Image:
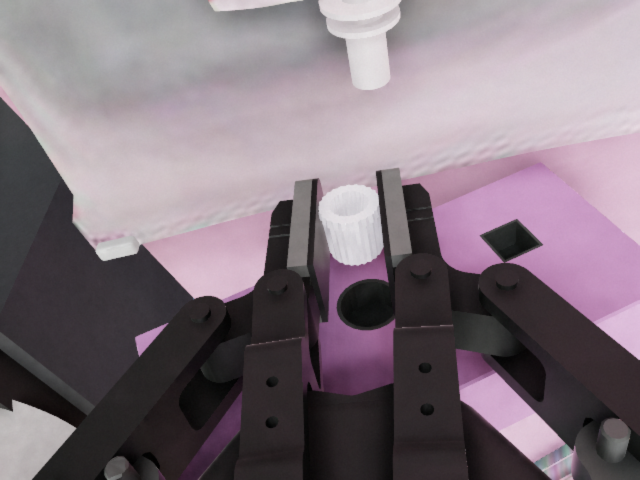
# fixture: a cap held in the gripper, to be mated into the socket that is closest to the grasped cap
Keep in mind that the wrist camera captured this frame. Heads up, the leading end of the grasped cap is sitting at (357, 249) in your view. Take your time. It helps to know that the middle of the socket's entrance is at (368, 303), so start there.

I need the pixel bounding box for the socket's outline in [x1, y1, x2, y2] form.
[340, 281, 397, 326]
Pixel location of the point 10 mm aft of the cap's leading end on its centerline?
(352, 223)
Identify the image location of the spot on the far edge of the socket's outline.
(364, 282)
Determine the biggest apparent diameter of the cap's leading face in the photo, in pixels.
54
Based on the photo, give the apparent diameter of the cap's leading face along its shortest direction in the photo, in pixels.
36
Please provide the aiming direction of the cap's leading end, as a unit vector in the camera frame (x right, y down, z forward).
[0.18, 0.74, 0.65]
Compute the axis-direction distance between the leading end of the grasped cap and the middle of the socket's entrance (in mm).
16
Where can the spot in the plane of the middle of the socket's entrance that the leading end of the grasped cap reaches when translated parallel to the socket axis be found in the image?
(365, 284)
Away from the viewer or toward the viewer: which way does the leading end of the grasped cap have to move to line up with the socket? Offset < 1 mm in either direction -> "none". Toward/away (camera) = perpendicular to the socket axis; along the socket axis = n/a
toward
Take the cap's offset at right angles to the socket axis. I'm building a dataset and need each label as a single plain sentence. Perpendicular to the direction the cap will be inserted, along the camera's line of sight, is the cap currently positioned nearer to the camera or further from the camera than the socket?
It is positioned further from the camera.
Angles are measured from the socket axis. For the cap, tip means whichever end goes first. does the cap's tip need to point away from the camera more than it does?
yes
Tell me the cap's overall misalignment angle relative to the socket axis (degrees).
4
